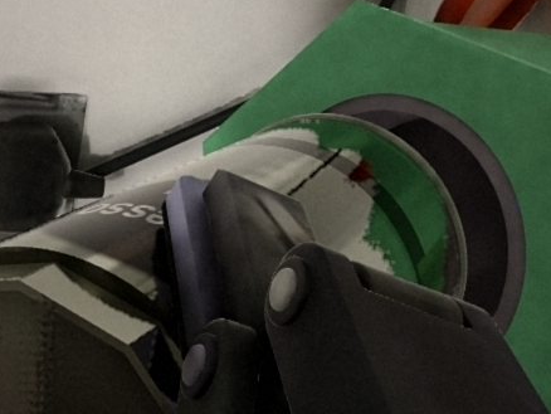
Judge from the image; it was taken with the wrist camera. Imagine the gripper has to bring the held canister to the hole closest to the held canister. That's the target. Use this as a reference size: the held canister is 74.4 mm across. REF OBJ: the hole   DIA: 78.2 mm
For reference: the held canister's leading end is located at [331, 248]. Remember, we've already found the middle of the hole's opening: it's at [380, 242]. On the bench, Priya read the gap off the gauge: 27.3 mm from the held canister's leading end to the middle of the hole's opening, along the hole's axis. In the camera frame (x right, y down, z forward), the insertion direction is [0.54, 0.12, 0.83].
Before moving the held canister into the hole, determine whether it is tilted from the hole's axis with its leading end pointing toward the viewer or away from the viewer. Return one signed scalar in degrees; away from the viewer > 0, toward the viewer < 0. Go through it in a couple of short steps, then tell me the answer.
Leading end at [331, 248]
50 mm back along its center line: [253, 313]
If it were straight, that would be at [219, 262]
The difference has a component of 24.3 px toward the viewer
At about 3.6 px/mm, that's 24.3 / 3.6 = 6.8 mm
Its back end leans asin(6.8 / 50) = 8° that way, so its leading end points away from the viewer
Final answer: 8

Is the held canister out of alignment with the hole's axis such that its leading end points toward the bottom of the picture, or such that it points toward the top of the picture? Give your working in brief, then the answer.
Leading end at [331, 248]
50 mm back along its center line: [253, 313]
If it were straight, that would be at [219, 262]
The difference has a component of 54.9 px toward the bottom of the picture
At about 4.61 px/mm, that's 54.9 / 4.61 = 11.9 mm
Its back end leans asin(11.9 / 50) = 14° that way, so its leading end points toward the top of the picture
Final answer: up

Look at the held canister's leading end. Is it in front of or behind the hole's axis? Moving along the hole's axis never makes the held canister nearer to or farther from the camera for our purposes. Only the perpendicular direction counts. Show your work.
Leading end at [331, 248], hole at [380, 242]
Gap along the axis ≈ 27.3 mm
Pushed straight in, it lands at [378, 242]
Its miss has a component of 2.2 px away from the viewer
Scale that way ≈ 3.0 px/mm
Offset = 2.2 / 3.0 = 0.7 mm
Final answer: behind

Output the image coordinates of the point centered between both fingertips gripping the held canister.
[113, 334]

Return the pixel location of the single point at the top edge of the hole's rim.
[362, 112]

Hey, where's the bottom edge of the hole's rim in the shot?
[399, 380]

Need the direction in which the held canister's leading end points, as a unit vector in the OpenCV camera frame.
[0.38, -0.09, 0.92]

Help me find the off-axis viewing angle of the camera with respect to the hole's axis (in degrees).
28 degrees

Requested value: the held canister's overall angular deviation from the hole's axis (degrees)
16 degrees
